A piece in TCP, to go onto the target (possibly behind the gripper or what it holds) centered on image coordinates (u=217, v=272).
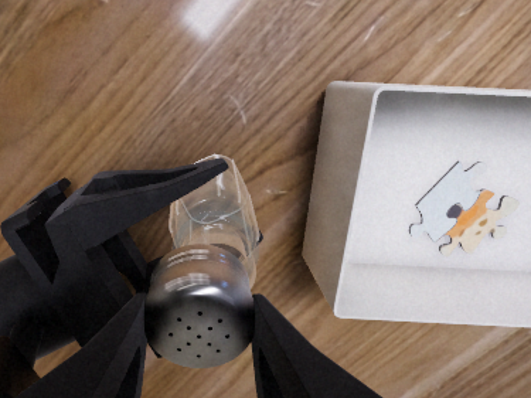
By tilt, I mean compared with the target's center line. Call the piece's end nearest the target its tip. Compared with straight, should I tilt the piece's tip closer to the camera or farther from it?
Farther from the camera.
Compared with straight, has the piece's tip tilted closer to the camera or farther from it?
Closer to the camera.
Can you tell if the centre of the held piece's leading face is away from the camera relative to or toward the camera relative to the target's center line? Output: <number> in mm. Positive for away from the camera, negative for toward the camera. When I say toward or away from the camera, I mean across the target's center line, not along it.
-5.1
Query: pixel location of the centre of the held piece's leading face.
(199, 285)
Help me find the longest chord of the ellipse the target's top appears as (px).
78 px
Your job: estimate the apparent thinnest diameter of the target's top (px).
67 px
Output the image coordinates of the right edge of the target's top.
(256, 271)
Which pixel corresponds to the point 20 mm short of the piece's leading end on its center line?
(199, 333)
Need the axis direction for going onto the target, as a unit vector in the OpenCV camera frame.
[0.02, -0.28, 0.96]
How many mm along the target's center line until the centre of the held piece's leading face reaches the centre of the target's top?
15.5 mm
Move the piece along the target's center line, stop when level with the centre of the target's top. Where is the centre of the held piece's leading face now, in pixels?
(200, 261)
